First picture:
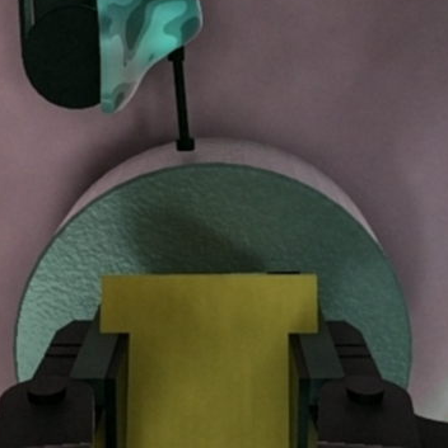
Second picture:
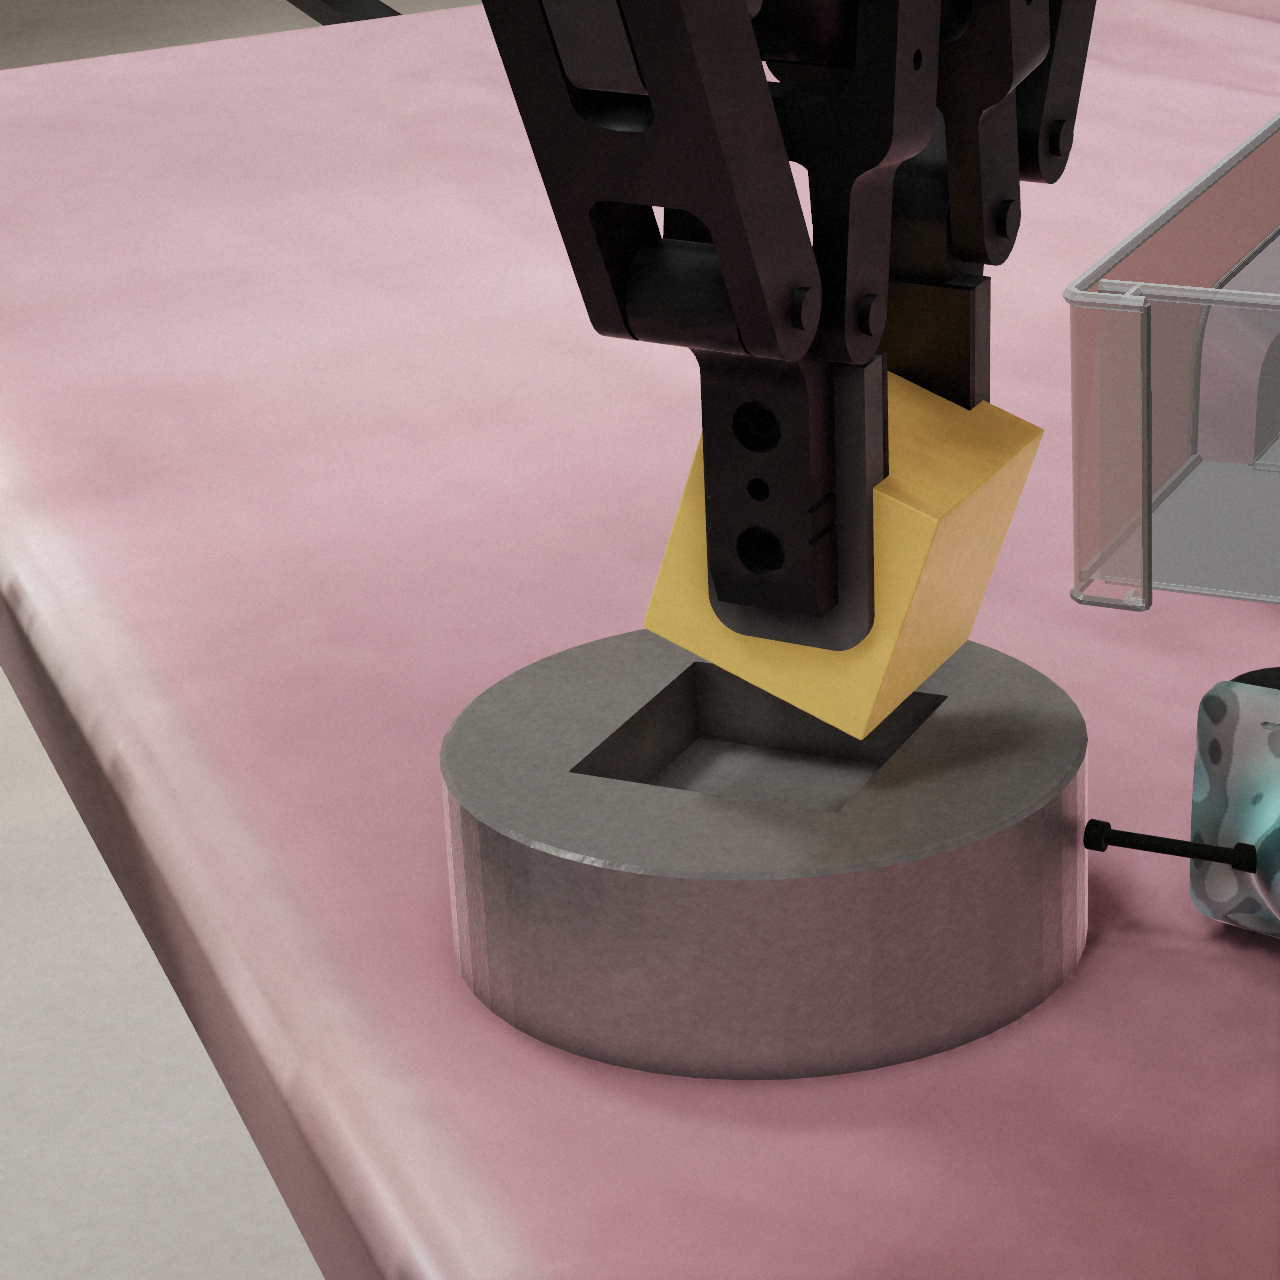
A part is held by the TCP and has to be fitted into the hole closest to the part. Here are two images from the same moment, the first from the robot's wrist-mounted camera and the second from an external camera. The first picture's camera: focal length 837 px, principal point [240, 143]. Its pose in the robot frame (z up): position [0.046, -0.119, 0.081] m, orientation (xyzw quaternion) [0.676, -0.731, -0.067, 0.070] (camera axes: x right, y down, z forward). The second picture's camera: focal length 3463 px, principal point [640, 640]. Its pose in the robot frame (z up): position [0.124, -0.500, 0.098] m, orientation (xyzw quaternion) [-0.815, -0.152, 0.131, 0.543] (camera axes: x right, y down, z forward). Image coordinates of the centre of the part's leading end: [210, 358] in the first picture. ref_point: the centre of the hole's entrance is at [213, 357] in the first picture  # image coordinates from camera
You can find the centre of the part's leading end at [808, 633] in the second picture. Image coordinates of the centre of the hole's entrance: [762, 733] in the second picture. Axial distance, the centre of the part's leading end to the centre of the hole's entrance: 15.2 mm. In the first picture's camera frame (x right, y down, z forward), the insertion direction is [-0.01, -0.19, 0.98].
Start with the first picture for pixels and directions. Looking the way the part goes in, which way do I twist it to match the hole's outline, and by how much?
Counterclockwise, 2°

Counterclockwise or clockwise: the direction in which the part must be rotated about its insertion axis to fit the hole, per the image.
counterclockwise

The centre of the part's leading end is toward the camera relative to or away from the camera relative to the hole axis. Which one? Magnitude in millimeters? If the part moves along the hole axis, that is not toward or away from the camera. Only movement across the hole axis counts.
toward, 7 mm

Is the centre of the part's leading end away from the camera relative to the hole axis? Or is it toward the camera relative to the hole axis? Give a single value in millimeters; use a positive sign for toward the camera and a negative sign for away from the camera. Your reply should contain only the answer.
+7

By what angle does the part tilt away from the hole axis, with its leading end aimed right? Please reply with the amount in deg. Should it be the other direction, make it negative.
0

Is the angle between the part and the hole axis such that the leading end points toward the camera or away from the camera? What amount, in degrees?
away, 20 degrees

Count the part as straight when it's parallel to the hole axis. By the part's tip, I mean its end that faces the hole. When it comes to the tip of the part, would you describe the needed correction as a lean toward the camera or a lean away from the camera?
Toward
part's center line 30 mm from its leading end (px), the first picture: [209, 377]
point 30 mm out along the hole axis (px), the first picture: [209, 431]
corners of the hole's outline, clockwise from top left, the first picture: [115, 277], [304, 270], [307, 434], [125, 441]
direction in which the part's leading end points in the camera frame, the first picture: [-0.03, 0.15, 0.99]
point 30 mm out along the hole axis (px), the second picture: [754, 521]
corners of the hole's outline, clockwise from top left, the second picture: [567, 772], [695, 661], [949, 696], [836, 813]
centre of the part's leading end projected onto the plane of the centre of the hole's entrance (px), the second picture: [811, 740]
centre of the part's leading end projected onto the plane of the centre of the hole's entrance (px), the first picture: [211, 326]
